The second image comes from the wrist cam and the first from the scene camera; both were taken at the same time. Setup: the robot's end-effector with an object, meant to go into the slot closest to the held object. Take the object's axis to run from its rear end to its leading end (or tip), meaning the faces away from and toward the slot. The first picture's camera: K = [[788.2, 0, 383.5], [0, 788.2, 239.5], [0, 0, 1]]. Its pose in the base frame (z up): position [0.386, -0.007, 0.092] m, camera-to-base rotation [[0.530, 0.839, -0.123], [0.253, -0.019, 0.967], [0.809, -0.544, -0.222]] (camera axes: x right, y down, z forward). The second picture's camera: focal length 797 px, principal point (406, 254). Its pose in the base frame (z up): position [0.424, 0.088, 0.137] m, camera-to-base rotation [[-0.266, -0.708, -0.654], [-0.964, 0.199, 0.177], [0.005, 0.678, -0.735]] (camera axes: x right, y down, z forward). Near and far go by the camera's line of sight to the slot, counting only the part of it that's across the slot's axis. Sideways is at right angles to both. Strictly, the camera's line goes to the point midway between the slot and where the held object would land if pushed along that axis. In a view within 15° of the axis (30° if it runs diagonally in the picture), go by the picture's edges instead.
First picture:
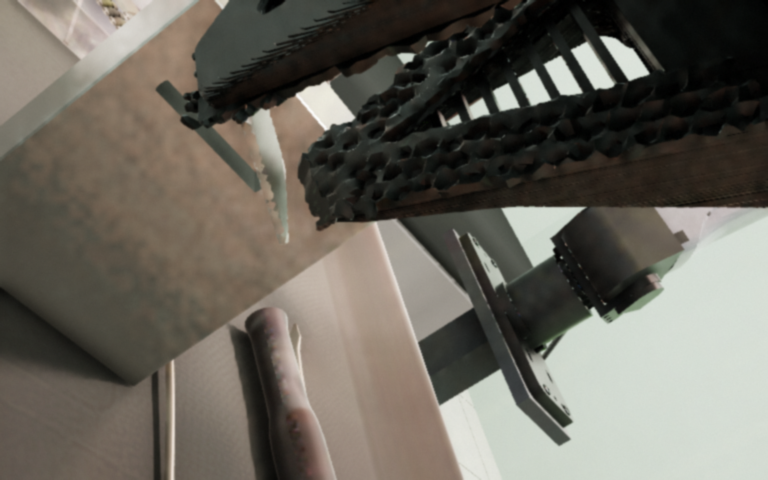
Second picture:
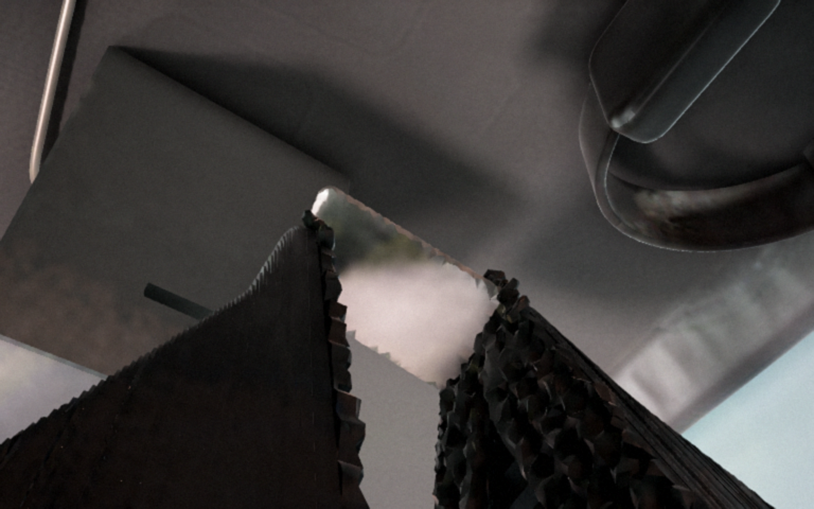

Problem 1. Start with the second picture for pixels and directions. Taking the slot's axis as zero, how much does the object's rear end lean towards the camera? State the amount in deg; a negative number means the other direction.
-3
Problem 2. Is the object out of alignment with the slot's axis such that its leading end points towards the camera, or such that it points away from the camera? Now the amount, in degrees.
3° towards
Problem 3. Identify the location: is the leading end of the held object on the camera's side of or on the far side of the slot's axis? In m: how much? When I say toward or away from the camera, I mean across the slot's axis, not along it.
0.0157 m to the camera's side
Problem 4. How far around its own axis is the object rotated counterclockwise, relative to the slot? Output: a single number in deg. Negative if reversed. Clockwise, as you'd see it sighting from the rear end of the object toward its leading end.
-27
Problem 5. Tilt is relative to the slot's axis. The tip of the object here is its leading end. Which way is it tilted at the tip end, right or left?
right
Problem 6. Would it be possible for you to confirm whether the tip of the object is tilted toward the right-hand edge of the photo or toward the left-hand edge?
It is tilted toward the right-hand edge.
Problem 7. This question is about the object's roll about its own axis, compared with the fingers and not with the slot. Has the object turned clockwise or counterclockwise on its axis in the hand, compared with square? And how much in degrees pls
25° clockwise
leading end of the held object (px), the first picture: (263, 104)
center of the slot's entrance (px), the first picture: (213, 138)
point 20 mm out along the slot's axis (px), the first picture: (208, 182)
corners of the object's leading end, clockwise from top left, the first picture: (237, 31), (247, 30), (285, 166), (277, 168)
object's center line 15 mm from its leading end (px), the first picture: (264, 165)
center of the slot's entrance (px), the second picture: (225, 324)
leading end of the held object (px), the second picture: (361, 341)
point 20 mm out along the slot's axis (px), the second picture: (279, 260)
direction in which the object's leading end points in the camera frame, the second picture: [-0.39, 0.78, 0.49]
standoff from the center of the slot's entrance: 0.0321 m
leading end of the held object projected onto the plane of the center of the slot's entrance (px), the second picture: (256, 442)
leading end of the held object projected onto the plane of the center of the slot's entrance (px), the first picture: (262, 42)
